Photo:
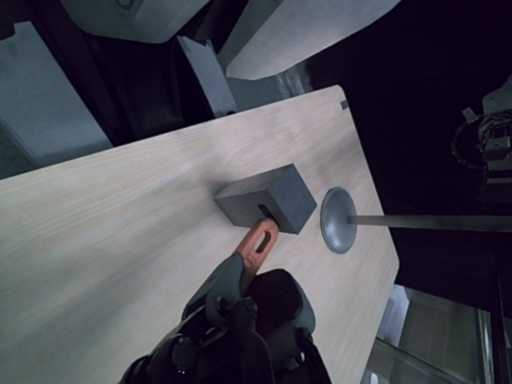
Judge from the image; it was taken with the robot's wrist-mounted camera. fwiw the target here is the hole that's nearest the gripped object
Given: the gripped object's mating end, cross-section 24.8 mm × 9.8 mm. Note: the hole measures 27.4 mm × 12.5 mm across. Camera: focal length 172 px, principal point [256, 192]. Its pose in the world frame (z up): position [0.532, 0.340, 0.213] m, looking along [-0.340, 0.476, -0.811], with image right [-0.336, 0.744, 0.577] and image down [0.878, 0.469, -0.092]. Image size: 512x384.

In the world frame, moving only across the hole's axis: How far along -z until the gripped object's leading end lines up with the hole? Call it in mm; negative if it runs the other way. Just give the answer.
3.0
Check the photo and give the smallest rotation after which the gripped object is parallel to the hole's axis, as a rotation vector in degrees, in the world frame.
[0, -1, -5]
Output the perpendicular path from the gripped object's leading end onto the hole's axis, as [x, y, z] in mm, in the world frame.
[-1.9, -4.4, -3.0]
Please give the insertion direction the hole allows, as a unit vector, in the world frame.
[-0.92, 0.40, 0.00]
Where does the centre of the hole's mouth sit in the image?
[268, 216]
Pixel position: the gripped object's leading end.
[272, 221]
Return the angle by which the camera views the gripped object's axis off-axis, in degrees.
67.3°
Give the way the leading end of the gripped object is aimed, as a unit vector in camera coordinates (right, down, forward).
[0.57, -0.69, 0.46]
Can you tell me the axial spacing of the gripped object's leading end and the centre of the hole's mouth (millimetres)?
1.9 mm
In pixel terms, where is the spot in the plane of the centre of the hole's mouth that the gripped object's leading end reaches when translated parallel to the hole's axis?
[273, 220]
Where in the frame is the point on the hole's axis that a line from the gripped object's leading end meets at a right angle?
[267, 217]
